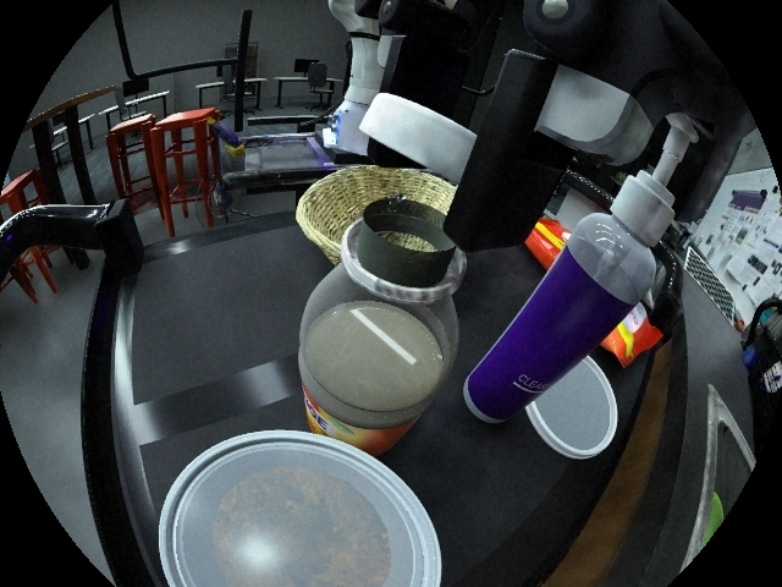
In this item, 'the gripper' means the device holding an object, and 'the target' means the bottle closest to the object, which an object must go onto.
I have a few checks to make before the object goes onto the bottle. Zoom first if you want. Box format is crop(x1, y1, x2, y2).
crop(230, 40, 530, 340)
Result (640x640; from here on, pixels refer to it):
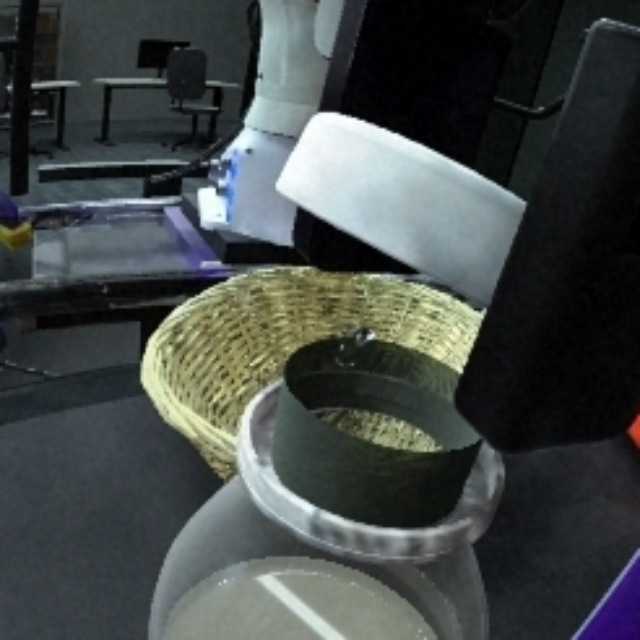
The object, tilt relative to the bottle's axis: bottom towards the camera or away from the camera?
Towards
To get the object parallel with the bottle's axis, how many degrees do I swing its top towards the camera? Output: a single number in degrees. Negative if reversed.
10
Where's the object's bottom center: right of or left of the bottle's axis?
Left
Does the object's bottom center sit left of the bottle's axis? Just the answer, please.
Yes
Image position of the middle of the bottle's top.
(379, 437)
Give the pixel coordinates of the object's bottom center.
(426, 257)
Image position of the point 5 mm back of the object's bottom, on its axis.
(448, 217)
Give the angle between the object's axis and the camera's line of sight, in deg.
86°
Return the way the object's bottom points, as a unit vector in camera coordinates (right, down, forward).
[-0.43, 0.73, 0.53]
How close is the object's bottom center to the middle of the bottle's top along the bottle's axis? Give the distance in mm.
24.3 mm
